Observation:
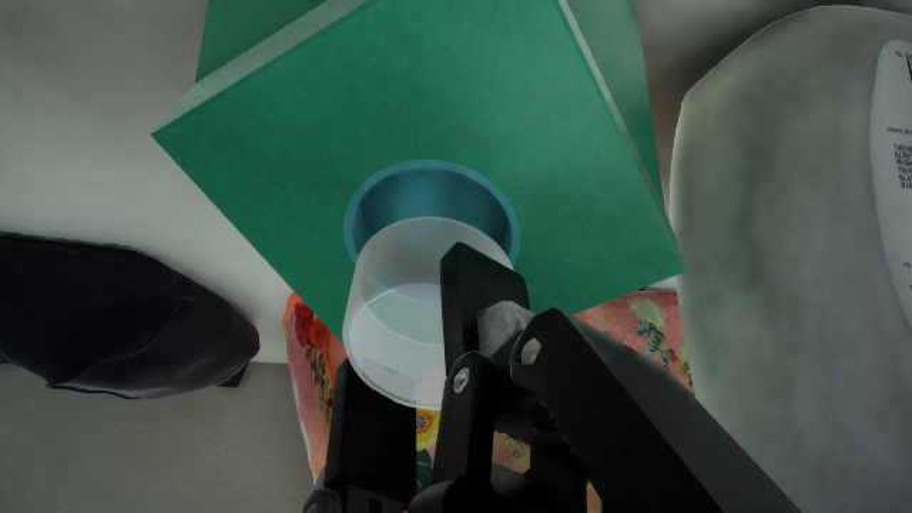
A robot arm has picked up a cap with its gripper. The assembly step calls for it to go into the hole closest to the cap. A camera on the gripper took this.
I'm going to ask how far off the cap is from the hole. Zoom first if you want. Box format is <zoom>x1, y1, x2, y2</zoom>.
<zoom>300, 100, 580, 380</zoom>
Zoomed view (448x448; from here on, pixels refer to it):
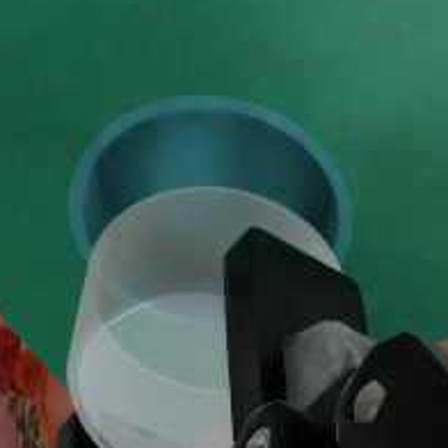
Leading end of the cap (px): (216, 296)
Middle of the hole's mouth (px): (210, 222)
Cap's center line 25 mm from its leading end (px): (203, 394)
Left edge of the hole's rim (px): (79, 207)
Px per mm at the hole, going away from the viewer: 4.4
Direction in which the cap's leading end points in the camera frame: [0.06, -0.58, 0.81]
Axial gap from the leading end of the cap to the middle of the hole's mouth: 15.5 mm
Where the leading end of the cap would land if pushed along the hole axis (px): (221, 243)

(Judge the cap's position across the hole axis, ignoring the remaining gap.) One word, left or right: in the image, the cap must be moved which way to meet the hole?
left

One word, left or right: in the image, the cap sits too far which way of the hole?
right

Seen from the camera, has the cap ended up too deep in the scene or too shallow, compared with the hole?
Too deep

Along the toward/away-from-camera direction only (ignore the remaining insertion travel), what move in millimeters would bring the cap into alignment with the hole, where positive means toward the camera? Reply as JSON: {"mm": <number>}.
{"mm": 4.6}
